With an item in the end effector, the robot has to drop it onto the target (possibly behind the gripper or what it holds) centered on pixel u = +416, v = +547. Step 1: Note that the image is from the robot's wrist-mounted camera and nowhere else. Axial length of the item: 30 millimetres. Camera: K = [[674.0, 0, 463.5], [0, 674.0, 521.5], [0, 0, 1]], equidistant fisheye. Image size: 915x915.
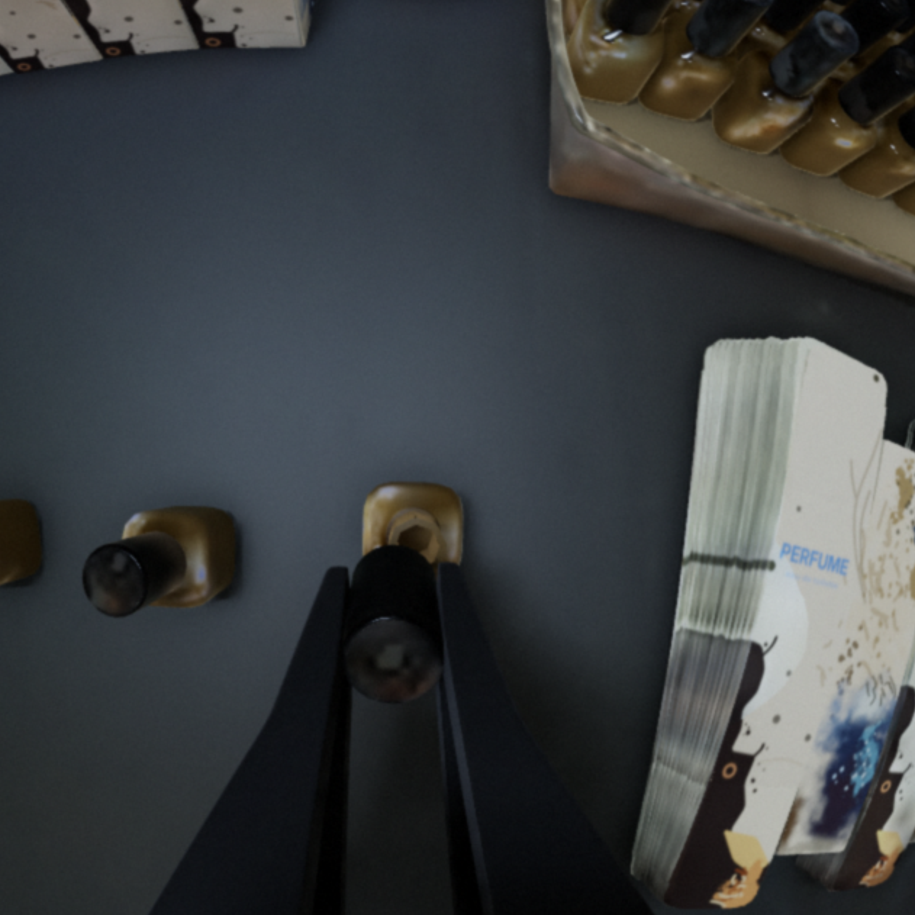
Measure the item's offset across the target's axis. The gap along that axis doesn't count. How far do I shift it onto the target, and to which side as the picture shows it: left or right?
4.6 mm to the right

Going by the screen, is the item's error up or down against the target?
The error is down on the screen.

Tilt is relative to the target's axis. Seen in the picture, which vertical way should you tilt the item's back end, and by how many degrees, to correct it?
Up, 14°

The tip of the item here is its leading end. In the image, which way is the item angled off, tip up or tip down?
Tip up

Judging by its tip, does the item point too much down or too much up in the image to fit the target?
up
